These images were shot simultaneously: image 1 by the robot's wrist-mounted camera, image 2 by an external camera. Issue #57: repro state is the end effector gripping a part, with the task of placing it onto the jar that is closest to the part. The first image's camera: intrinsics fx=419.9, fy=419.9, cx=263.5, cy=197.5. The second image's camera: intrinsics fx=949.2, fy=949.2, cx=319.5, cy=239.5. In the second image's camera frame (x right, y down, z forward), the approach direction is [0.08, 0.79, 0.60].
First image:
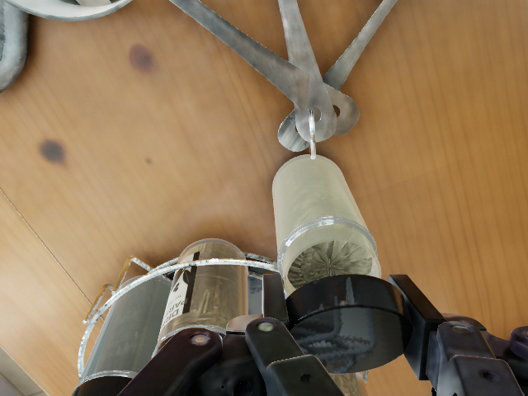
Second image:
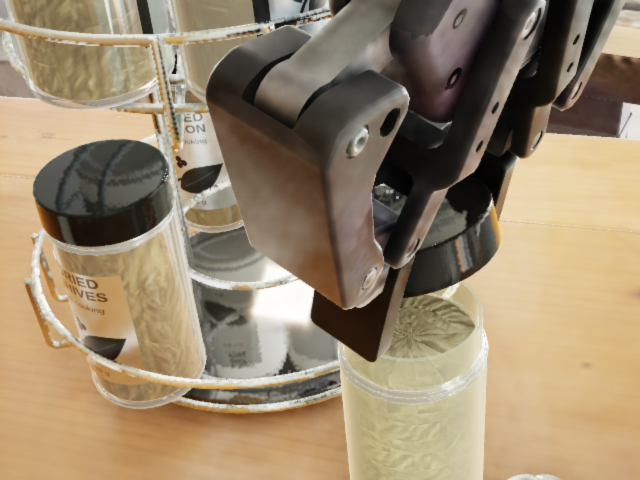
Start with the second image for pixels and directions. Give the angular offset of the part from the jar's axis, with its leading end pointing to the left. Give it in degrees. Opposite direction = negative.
-12
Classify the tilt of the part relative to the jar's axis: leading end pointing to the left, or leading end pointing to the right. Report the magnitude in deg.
Right, 12 degrees
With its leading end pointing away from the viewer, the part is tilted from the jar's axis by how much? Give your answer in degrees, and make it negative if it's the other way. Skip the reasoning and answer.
-9
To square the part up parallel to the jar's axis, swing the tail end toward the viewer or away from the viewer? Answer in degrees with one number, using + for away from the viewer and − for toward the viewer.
-9
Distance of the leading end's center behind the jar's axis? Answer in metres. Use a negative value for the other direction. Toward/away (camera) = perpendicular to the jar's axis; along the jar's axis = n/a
-0.0009
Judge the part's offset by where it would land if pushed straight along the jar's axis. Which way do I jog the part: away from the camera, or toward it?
away
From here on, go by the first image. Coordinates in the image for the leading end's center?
[341, 312]
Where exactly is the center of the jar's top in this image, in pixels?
[332, 279]
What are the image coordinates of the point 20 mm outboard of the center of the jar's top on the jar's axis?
[341, 313]
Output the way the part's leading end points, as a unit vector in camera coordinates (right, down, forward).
[-0.01, -0.66, 0.75]
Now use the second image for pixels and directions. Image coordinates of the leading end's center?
[416, 251]
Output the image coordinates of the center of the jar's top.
[411, 311]
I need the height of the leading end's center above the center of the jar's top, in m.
0.0219 m
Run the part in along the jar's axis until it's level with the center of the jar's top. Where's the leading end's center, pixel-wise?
[418, 313]
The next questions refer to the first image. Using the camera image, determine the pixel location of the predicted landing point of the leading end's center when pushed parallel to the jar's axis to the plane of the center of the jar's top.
[331, 275]
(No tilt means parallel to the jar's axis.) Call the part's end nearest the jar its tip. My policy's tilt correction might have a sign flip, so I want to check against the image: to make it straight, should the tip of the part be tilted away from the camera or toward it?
The tip should be tilted away from the camera.
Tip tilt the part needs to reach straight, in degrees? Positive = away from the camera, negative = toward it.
+14°
